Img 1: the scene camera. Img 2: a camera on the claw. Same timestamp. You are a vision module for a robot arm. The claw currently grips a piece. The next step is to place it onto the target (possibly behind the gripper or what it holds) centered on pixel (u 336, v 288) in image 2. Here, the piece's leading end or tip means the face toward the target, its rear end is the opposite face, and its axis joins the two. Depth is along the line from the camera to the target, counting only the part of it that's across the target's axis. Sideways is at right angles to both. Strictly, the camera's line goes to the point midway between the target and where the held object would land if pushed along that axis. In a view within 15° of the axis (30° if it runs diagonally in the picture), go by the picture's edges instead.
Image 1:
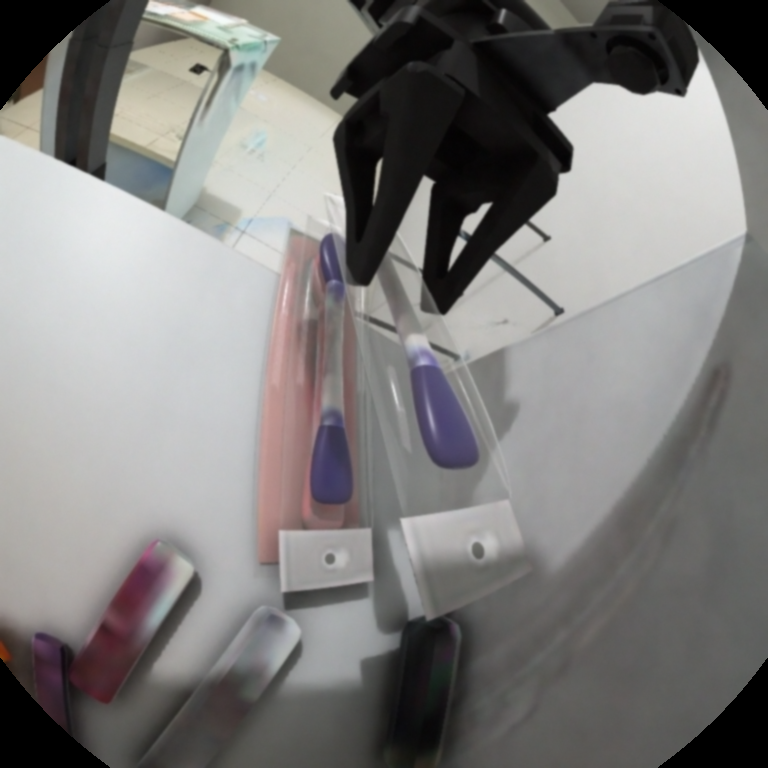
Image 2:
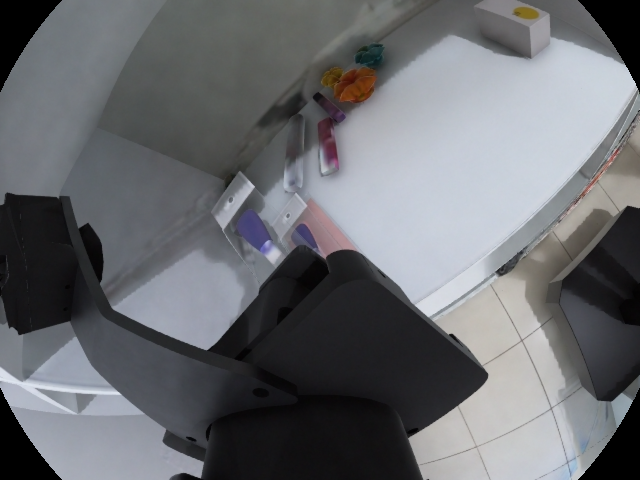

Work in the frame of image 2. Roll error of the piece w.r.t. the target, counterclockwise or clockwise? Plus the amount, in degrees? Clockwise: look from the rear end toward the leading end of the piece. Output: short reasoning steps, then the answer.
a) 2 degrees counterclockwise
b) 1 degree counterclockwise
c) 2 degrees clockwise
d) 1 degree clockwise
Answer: Across its leading end, its midline runs from (225, 192) to (397, 383)
Matched to the target, that would run from (227, 189) to (393, 386)
So it's rolled about 2° counterclockwise
Final answer: a

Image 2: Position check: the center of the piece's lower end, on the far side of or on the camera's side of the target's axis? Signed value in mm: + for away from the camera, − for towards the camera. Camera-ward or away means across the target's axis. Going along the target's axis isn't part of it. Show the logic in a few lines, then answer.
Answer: Image 2: leading end at (294, 274), target at (336, 288)
Image 1: leading end at (395, 323), target at (339, 339)
Let g be the gap along the axis, d the offset away from image 2's camera, and s the offset downward in image 2
s ≈ -5.4 mm
In image 2 it looks 27.7 mm out along the axis: 0.55 g + 0.84 d + 0.02 s = 27.7
In image 1 it looks 20.5 mm out along the axis: 0.68 g - 0.09 d + 0.72 s = 20.5
Solving: g = 37.0 mm, d = 8.9 mm
Final answer: 8.9

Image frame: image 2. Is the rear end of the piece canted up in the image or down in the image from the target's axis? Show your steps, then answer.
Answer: Leading end at (294, 274)
10 mm back along its center line: (287, 274)
If it were straight, that would be at (284, 272)
The difference has a component of 1.6 px down in the image
At about 1.6 px/mm, that's 1.6 / 1.6 = 1.0 mm
Its rear end leans asin(1.0 / 10) = 6° that way, so its leading end points up in the image
Final answer: down

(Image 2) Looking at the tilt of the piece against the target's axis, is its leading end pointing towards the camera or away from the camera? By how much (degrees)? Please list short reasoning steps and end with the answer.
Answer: If it were straight, the piece would be seen about 43° from end-on
It's seen about 29° from end-on
Its rear end leans 43 - 29 = 14° towards the camera, so its leading end points away from the camera
Final answer: away, 14 degrees

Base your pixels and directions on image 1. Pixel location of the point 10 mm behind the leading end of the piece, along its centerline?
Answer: (411, 304)

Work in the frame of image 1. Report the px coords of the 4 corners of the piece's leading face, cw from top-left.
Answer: (321, 200), (384, 227), (528, 571), (423, 621)

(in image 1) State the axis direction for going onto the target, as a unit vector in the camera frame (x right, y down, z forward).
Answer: [-0.64, 0.32, 0.70]

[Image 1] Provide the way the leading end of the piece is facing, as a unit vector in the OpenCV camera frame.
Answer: [-0.53, 0.57, 0.63]

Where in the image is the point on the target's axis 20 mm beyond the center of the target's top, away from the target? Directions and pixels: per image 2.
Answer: (320, 286)

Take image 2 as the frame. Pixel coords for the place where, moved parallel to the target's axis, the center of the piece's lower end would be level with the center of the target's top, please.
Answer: (327, 279)

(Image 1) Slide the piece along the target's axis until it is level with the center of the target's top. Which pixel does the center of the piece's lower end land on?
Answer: (342, 359)
